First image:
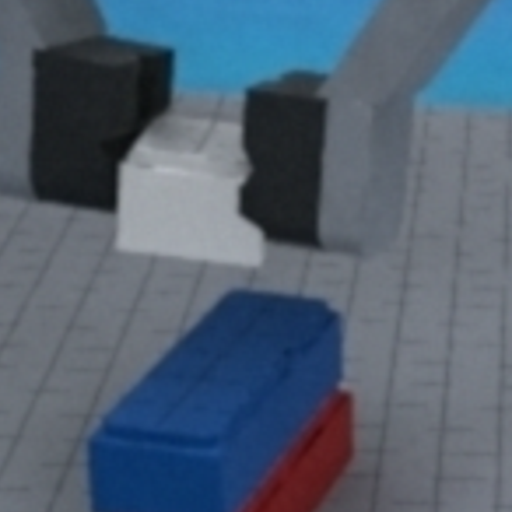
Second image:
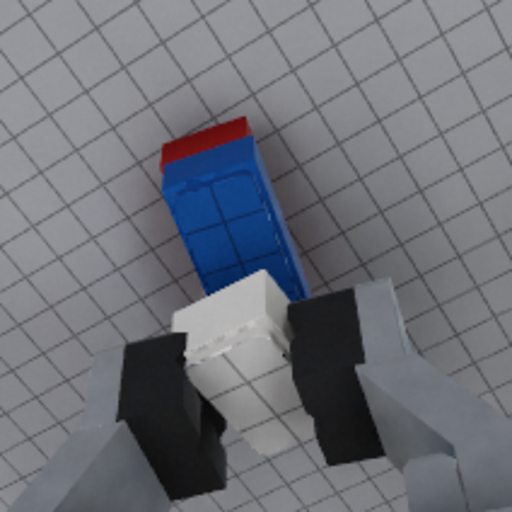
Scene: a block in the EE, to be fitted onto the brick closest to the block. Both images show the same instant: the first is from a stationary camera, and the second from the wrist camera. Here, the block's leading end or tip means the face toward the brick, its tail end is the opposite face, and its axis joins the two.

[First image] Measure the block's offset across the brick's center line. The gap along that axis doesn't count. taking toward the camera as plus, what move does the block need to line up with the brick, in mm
-3 mm
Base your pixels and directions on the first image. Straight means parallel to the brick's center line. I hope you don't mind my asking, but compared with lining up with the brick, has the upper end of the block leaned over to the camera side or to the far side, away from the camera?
Far side
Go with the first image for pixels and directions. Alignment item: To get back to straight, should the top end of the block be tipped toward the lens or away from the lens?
The top end should be tipped 6° toward the lens.
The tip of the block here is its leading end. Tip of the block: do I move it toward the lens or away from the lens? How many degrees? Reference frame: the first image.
Away from the lens, 6°
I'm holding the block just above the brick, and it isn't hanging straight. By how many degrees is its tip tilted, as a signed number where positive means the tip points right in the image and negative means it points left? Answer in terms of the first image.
-5°
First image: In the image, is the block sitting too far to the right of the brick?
No
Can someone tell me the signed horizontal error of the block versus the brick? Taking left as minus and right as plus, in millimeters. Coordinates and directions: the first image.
-2 mm
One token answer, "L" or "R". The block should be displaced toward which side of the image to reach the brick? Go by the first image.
R
